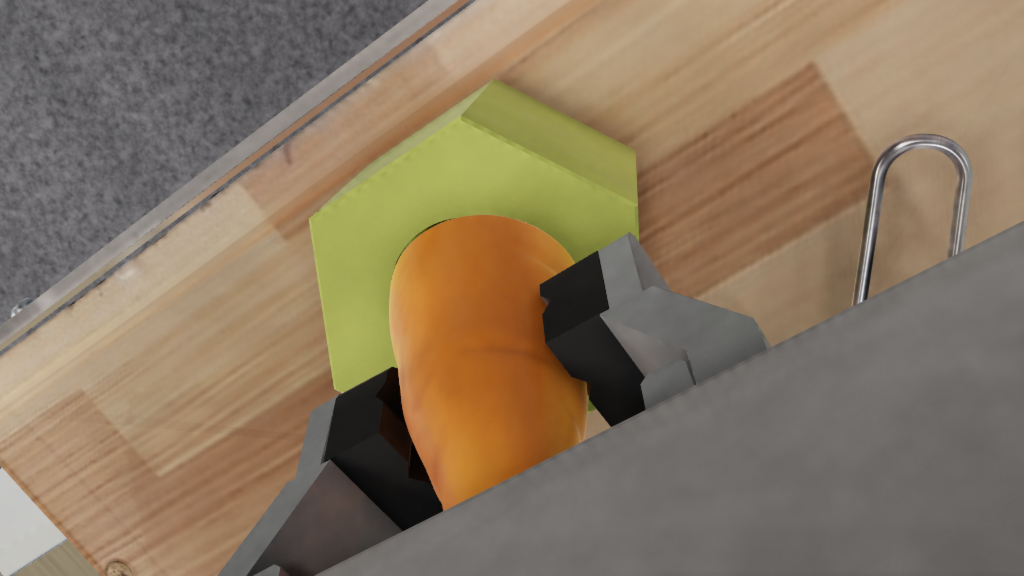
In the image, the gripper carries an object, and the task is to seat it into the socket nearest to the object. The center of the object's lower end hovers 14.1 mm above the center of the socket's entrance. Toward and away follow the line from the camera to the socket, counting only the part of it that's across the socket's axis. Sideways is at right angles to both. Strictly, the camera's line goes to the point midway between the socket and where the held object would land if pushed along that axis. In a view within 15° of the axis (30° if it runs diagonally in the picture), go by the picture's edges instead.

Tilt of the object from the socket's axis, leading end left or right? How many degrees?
Left, 12°
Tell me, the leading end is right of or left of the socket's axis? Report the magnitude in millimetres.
Right, 1.1 mm
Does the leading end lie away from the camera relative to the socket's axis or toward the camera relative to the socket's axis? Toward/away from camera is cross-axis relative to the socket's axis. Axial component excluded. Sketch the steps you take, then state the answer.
Leading end at (486,297), socket at (477,303)
Gap along the axis ≈ 14.1 mm
Pushed straight in, it lands at (497,269)
Its miss has a component of 38.7 px toward the camera
Scale that way ≈ 5.26 px/mm
Offset = 38.7 / 5.26 = 7.4 mm
Answer: Toward
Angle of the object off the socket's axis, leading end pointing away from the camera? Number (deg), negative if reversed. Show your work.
Leading end at (486,297)
30 mm back along its center line: (489,418)
If it were straight, that would be at (456,376)
The difference has a component of 29.7 px away from the camera
At about 6.63 px/mm, that's 29.7 / 6.63 = 4.5 mm
Its tail end leans asin(4.5 / 30) = 9° that way, so its leading end points toward the camera
Answer: -9
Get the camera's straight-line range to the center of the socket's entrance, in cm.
17.2 cm
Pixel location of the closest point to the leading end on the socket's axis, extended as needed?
(465,333)
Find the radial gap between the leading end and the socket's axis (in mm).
7.5 mm
